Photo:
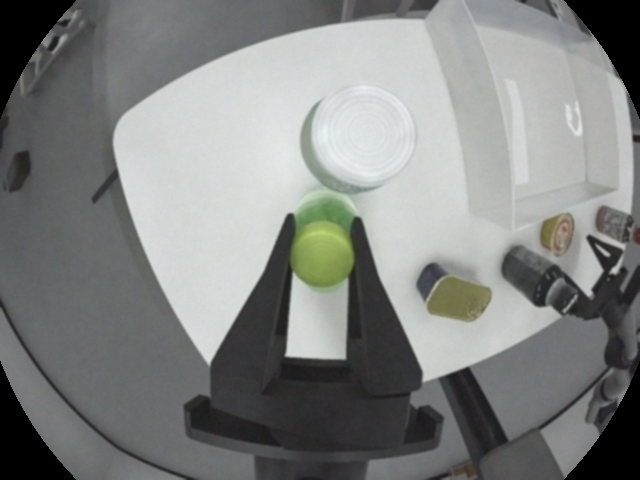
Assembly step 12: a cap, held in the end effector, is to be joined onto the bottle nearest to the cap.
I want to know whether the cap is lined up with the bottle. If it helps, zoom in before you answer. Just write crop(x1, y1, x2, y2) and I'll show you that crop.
crop(240, 180, 400, 340)
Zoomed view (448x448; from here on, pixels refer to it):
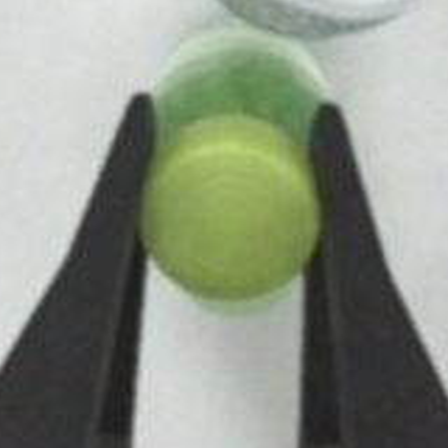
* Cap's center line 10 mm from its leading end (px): [228, 221]
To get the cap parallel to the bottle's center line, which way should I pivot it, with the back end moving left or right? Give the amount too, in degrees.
Right, 1°
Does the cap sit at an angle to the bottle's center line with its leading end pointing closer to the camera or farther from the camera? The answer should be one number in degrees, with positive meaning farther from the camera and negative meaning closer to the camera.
-1
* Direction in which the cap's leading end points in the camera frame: [0.03, -0.34, 0.94]
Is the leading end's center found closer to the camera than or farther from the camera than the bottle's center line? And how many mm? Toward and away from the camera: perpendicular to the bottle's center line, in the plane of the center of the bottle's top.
Closer, 16.6 mm
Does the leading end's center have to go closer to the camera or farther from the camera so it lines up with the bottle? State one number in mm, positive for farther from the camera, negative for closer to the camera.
16.6
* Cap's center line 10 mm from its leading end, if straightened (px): [229, 220]
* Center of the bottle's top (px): [237, 262]
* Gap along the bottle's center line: 7.4 mm
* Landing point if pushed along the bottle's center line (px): [230, 183]
